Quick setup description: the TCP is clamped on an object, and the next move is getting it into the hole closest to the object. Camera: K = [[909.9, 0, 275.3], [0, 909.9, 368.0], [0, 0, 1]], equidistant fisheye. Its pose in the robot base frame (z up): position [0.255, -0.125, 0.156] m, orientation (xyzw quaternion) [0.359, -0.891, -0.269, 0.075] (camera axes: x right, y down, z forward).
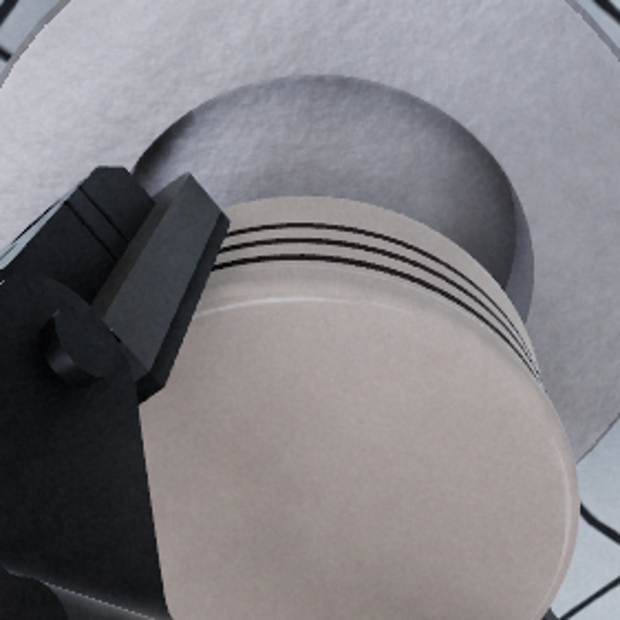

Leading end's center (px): (306, 421)
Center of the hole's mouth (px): (317, 288)
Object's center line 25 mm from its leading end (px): (298, 539)
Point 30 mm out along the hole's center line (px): (312, 397)
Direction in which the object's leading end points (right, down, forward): [0.07, -0.48, 0.88]
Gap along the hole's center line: 25.2 mm
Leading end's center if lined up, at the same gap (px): (313, 377)

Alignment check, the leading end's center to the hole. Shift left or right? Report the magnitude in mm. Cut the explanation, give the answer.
Right, 0.6 mm

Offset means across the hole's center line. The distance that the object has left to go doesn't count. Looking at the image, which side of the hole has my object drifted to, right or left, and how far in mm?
Left, 0.6 mm

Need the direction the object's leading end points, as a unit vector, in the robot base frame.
[-0.05, 0.04, -1.00]

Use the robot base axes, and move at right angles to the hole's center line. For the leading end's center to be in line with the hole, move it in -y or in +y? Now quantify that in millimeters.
-y, 5.7 mm

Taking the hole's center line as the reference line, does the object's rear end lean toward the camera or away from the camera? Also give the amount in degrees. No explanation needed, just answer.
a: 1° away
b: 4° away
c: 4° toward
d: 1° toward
c

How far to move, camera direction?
7.1 mm toward the camera.

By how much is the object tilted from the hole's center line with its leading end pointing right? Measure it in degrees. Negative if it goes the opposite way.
0
